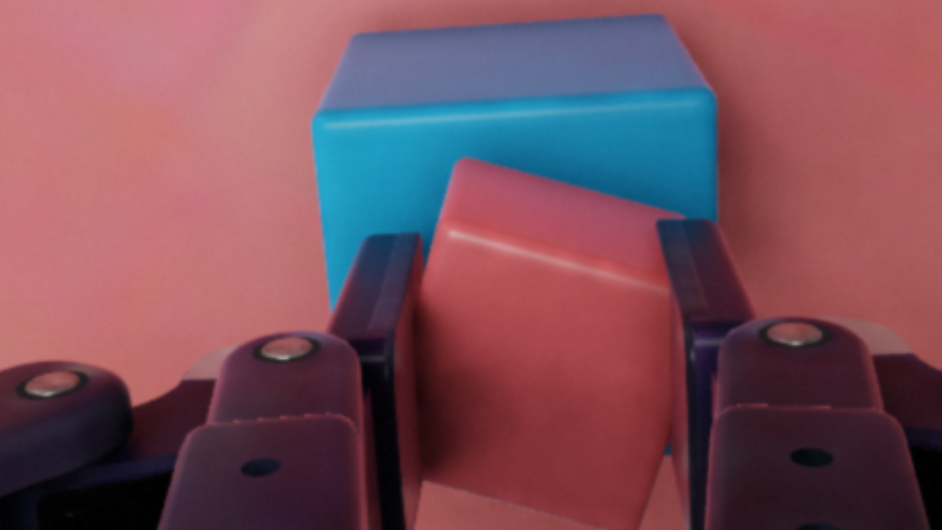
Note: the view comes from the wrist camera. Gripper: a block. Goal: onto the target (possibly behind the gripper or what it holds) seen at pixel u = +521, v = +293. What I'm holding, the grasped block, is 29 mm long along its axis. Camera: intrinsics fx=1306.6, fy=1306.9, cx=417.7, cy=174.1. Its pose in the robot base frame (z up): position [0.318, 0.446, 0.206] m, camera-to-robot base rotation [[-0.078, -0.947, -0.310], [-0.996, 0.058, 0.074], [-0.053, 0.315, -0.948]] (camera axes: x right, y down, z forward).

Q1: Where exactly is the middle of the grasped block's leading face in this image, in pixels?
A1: (542, 291)
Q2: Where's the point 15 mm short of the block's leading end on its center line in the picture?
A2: (541, 335)
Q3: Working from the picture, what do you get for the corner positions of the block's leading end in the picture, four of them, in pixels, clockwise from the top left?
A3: (458, 151), (690, 213), (622, 425), (401, 365)
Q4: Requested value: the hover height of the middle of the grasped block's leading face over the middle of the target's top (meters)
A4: 0.0026
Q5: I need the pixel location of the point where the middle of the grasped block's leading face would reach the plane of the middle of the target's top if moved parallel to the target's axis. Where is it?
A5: (541, 283)
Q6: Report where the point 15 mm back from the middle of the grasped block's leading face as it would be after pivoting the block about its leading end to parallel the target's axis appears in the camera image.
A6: (546, 344)
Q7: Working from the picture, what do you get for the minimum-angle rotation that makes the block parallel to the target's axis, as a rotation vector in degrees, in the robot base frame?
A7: [2, -4, 0]
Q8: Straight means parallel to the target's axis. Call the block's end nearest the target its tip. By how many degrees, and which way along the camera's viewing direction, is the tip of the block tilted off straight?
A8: 4° away from the camera
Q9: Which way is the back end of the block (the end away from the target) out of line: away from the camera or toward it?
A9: Toward it
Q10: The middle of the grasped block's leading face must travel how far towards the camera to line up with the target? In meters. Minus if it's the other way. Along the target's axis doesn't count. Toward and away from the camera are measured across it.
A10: -0.0013
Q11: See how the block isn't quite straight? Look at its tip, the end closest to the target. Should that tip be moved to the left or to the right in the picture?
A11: Left
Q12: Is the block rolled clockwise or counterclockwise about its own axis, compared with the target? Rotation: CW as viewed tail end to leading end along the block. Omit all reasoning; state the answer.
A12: clockwise
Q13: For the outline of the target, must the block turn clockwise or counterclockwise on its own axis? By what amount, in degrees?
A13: 18 deg counterclockwise
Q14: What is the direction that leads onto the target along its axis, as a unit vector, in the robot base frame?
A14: [0.00, 0.00, -1.00]
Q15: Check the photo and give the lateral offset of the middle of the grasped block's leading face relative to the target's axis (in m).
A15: 0.0028
